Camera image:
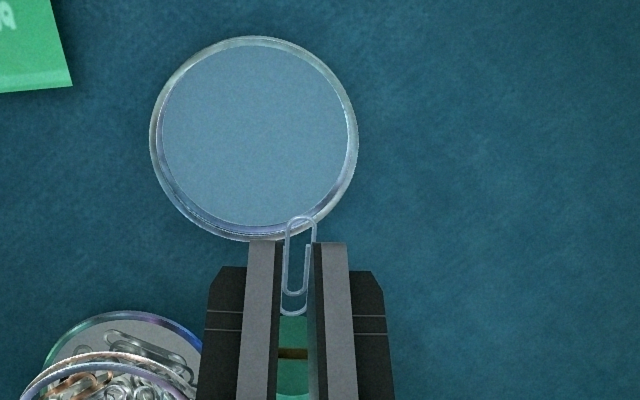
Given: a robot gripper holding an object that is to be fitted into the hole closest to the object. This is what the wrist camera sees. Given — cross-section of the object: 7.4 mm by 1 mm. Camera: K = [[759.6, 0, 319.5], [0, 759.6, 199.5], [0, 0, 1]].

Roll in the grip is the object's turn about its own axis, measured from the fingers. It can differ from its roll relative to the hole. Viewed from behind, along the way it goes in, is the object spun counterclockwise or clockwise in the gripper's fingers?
counterclockwise
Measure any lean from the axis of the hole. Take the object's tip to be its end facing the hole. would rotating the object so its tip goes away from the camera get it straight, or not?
yes
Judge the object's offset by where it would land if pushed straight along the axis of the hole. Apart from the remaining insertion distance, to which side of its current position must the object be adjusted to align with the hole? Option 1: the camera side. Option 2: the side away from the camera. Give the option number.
2
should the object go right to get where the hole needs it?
yes
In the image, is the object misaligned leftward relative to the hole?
Yes
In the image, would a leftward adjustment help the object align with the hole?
No
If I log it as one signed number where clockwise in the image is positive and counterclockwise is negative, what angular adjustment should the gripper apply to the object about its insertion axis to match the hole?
10°
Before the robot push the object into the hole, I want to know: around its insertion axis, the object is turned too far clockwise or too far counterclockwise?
Too far counterclockwise
